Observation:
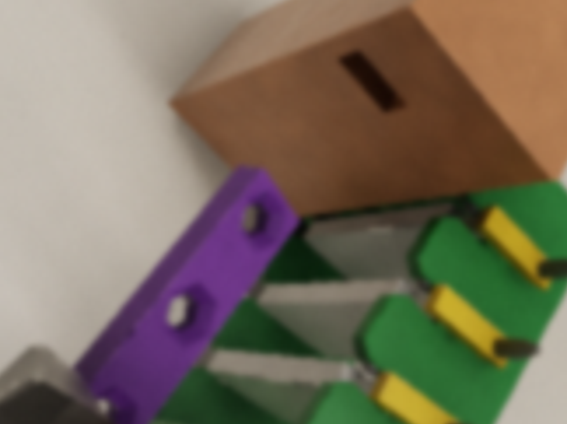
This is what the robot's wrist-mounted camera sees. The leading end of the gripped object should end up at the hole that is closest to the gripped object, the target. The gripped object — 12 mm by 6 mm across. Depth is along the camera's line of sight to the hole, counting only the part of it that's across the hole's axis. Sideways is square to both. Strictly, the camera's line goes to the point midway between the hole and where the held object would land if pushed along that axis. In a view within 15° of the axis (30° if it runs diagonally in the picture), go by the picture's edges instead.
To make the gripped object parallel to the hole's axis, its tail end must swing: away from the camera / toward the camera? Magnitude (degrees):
Away, 1°

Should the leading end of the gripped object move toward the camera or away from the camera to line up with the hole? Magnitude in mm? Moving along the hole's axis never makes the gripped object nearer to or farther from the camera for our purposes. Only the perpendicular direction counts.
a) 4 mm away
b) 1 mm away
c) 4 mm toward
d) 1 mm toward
c

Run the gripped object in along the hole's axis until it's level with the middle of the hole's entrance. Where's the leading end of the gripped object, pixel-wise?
[354, 84]

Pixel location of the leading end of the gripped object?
[270, 192]

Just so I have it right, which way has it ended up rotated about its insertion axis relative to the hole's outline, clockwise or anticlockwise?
Clockwise

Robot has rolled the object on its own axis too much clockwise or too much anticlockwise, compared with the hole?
clockwise

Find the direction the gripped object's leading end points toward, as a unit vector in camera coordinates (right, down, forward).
[0.51, -0.69, 0.51]

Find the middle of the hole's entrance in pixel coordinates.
[372, 82]
